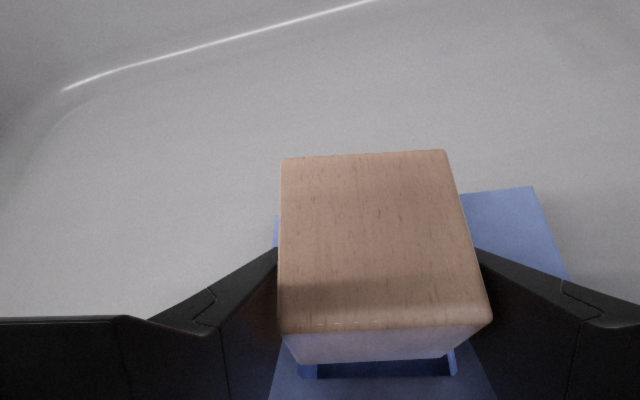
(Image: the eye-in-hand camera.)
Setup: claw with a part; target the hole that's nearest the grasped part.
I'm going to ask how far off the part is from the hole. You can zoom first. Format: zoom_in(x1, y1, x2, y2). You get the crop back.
zoom_in(200, 90, 510, 400)
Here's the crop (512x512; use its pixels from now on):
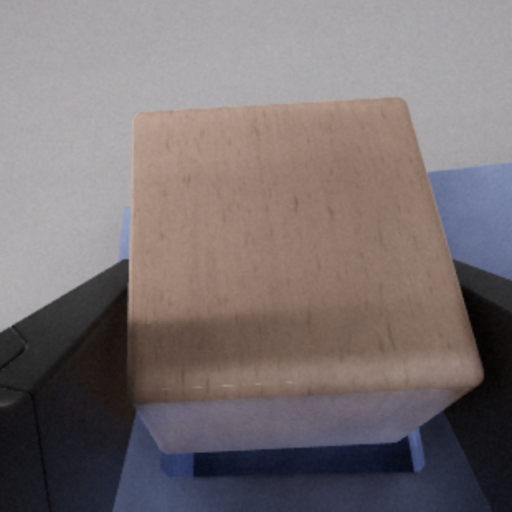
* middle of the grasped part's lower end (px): x=268, y=328
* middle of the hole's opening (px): x=279, y=343
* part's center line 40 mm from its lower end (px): x=282, y=241
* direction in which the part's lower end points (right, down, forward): [0.04, 0.53, 0.85]
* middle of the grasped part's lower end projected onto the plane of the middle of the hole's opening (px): x=272, y=341
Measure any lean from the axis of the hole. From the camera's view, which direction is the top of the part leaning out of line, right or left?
Right
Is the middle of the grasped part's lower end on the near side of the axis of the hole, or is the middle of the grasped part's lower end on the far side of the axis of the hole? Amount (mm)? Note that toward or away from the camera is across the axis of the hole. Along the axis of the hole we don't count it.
far side, 1.1 mm
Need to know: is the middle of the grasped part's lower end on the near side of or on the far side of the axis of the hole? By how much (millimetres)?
far side, 1.1 mm
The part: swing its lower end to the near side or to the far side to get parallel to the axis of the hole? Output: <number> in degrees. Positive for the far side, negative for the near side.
-7
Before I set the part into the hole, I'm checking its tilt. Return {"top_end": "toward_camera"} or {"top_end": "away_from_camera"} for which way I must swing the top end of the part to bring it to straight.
{"top_end": "away_from_camera"}
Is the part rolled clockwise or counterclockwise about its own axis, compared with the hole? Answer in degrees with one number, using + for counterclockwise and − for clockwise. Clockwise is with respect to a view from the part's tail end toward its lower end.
3
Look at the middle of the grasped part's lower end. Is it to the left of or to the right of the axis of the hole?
left
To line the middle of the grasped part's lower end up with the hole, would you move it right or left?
right
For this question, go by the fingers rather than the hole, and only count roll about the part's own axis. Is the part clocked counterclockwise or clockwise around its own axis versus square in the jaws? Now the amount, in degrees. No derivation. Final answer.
counterclockwise, 2°
